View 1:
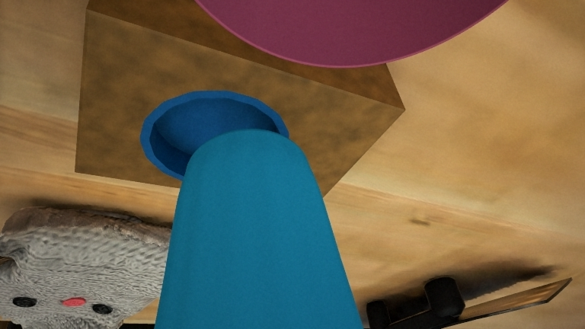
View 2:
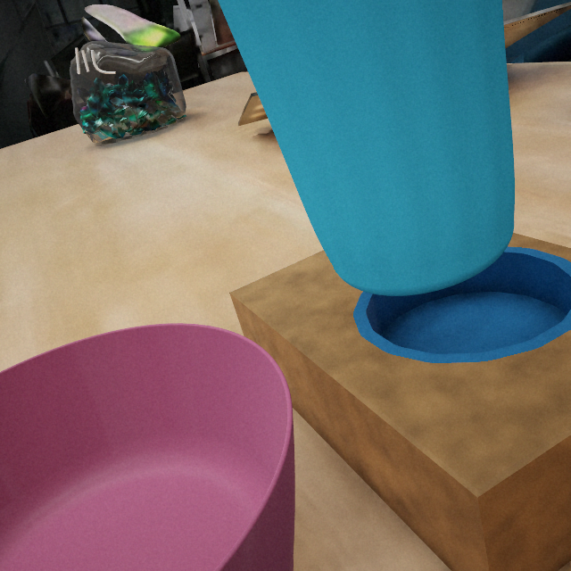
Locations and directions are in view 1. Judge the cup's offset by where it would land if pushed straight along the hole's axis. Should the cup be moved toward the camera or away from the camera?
toward the camera
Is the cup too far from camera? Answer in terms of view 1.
Yes
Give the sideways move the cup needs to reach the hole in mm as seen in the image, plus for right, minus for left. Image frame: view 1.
-13.7 mm
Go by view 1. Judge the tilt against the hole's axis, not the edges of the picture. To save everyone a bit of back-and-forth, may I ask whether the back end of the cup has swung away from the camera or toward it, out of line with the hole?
Toward
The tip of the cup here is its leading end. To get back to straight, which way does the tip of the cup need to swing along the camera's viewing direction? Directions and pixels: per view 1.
Toward the camera
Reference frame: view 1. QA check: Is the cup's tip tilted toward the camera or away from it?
The tip is tilted 5.2° away from the camera.
